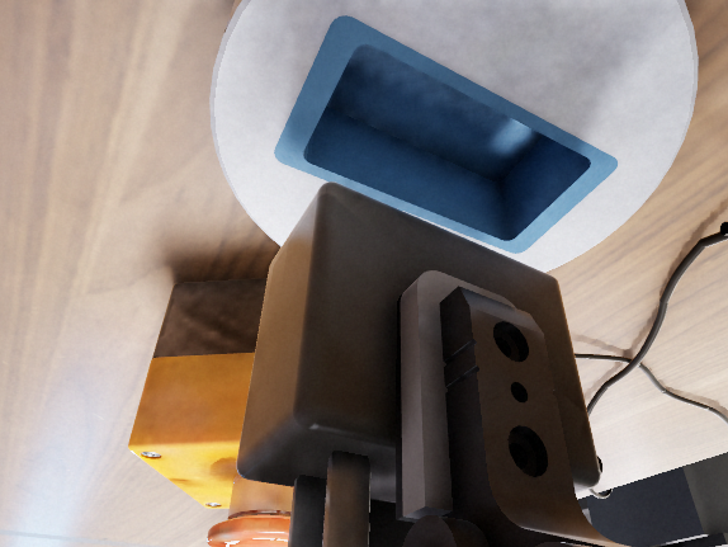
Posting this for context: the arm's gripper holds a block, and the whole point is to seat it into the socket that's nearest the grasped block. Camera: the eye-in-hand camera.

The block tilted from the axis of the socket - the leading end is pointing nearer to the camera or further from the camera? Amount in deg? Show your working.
Leading end at (417, 268)
10 mm back along its center line: (418, 306)
If it were straight, that would be at (419, 306)
The difference has a component of 0.2 px further from the camera
At about 2.82 px/mm, that's 0.2 / 2.82 = 0.1 mm
Its rear end leans asin(0.1 / 10) = 1° that way, so its leading end points nearer to the camera
=> 1° nearer
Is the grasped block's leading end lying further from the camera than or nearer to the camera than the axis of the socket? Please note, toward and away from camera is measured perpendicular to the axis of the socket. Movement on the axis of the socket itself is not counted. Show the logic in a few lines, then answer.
Leading end at (417, 268), socket at (449, 160)
Gap along the axis ≈ 21.0 mm
Pushed straight in, it lands at (414, 200)
Its miss has a component of 36.2 px further from the camera
Scale that way ≈ 3.33 px/mm
Offset = 36.2 / 3.33 = 10.9 mm
=> Further
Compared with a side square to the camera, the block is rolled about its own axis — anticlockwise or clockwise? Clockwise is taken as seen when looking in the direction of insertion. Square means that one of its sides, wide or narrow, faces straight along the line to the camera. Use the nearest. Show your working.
Across its leading end, its midline runs from (294, 221) to (516, 306)
Square to the camera, that would run from (287, 273) to (548, 264)
So it's rolled about 34° clockwise
=> Clockwise
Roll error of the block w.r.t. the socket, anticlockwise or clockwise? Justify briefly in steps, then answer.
Across its leading end, its midline runs from (294, 221) to (516, 306)
Matched to the socket, that would run from (292, 225) to (519, 304)
So it's rolled about 2° clockwise
=> Clockwise
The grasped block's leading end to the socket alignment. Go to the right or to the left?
Right
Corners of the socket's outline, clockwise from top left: (359, 39), (595, 162), (509, 243), (299, 159)
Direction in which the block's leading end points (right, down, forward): [-0.01, -0.82, 0.57]
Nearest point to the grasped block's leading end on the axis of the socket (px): (456, 230)
